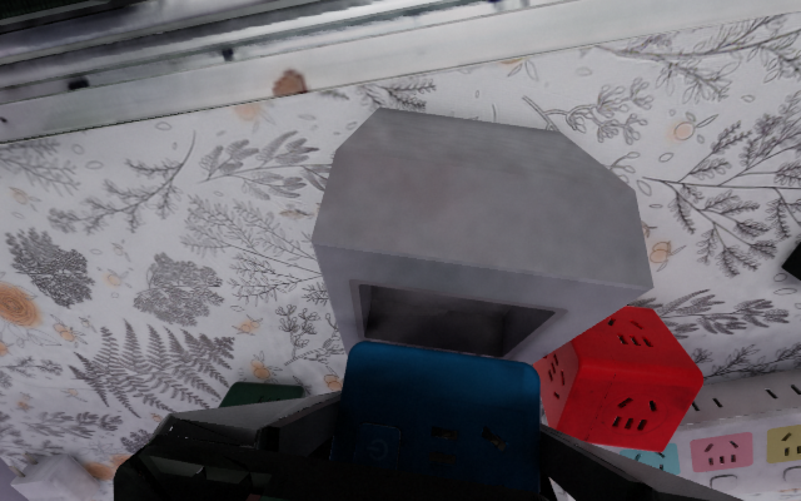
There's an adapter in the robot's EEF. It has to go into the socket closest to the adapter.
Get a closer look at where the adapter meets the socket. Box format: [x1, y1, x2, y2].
[220, 121, 600, 501]
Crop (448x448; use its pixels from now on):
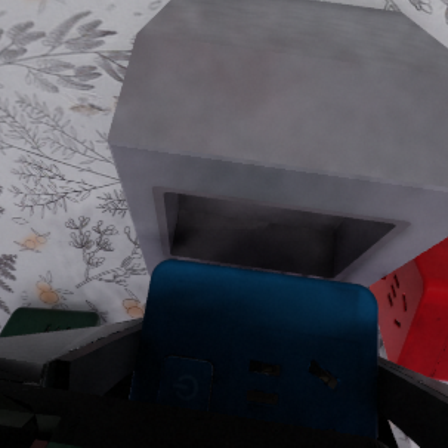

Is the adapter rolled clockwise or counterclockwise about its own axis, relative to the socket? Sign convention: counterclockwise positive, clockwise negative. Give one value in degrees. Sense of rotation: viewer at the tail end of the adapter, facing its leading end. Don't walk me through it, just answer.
3

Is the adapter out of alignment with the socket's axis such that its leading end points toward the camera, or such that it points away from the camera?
Toward

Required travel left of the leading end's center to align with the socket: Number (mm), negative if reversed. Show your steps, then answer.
Leading end at [257, 281], socket at [263, 242]
Gap along the axis ≈ 12.5 mm
Pushed straight in, it lands at [260, 243]
Its miss has a component of 2.2 px left
Scale that way ≈ 3.03 px/mm
Offset = 2.2 / 3.03 = 0.7 mm
=> -0.7

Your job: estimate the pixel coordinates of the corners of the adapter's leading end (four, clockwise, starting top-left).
[160, 256], [373, 285], [326, 299], [180, 278]

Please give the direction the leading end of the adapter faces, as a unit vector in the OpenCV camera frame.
[0.14, -0.93, 0.35]

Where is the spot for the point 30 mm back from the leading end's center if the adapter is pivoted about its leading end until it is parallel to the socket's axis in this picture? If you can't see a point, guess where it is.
[248, 385]

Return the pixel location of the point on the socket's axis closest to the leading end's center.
[260, 280]
